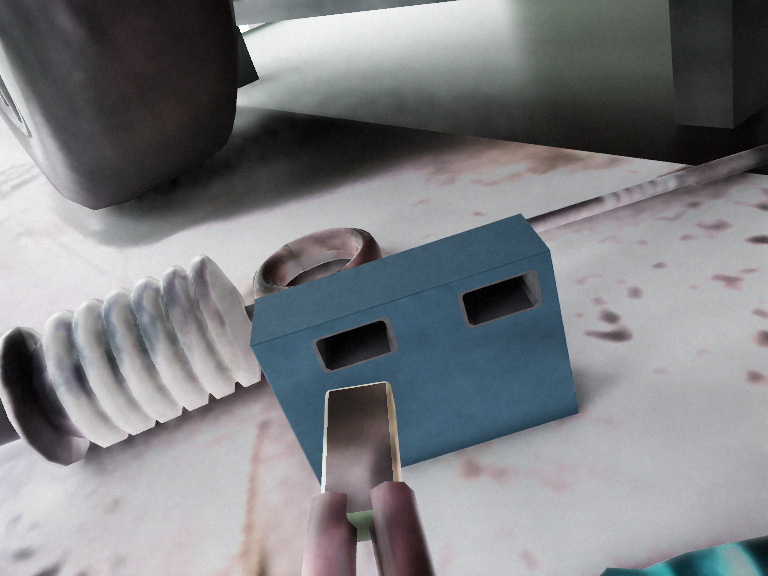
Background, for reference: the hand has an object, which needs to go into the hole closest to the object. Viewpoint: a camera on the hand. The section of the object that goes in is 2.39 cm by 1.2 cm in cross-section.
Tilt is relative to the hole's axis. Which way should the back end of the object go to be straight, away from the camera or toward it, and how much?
Toward the camera, 2 degrees.
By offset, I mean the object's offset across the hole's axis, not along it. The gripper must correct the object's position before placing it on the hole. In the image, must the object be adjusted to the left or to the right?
To the right
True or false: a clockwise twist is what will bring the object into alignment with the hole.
False
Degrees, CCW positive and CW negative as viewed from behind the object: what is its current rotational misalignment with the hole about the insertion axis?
-7°
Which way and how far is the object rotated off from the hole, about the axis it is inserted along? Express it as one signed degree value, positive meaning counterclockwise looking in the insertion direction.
-7°
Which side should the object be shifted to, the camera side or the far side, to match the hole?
The camera side, 1.2 mm.
